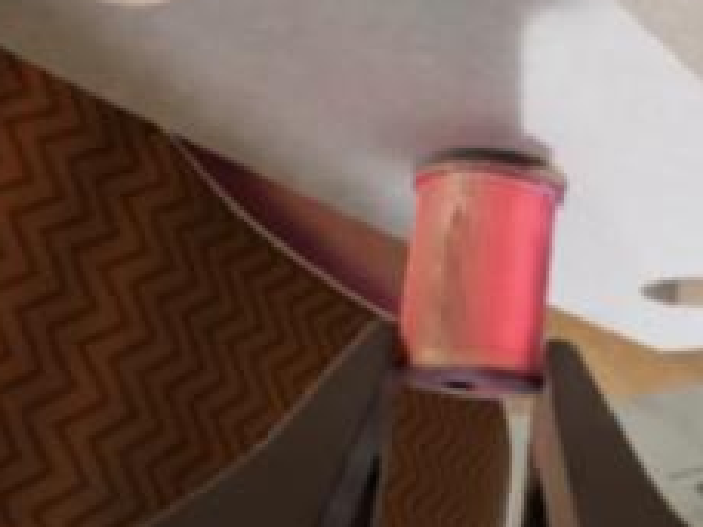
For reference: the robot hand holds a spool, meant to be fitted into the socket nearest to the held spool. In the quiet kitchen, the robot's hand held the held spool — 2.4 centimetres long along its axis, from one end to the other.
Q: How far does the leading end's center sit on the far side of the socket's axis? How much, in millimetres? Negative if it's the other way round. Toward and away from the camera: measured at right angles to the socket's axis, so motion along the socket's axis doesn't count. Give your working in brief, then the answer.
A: Leading end at [489, 186], socket at [490, 178]
Gap along the axis ≈ 3.9 mm
Pushed straight in, it lands at [493, 156]
Its miss has a component of 22.7 px nearer to the camera
Scale that way ≈ 3.0 px/mm
Offset = 22.7 / 3.0 = 7.6 mm
Answer: -7.6

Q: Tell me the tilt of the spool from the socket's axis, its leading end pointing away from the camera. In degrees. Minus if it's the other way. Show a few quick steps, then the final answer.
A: Leading end at [489, 186]
20 mm back along its center line: [469, 352]
If it were straight, that would be at [471, 351]
The difference has a component of 0.3 px further from the camera
At about 1.65 px/mm, that's 0.3 / 1.65 = 0.2 mm
Its tail end leans asin(0.2 / 20) = 1° that way, so its leading end points nearer to the camera
Answer: -1

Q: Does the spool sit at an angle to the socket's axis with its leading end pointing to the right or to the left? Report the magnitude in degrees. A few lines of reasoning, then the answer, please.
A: Leading end at [489, 186]
20 mm back along its center line: [469, 352]
If it were straight, that would be at [471, 351]
The difference has a component of 2.0 px to the left
At about 8.97 px/mm, that's 2.0 / 8.97 = 0.2 mm
Its tail end leans asin(0.2 / 20) = 1° that way, so its leading end points to the right
Answer: right, 1°

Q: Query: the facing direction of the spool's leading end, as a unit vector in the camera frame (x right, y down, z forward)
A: [0.12, -0.90, 0.42]

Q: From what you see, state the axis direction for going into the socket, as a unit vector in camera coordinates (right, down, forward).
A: [0.11, -0.89, 0.43]
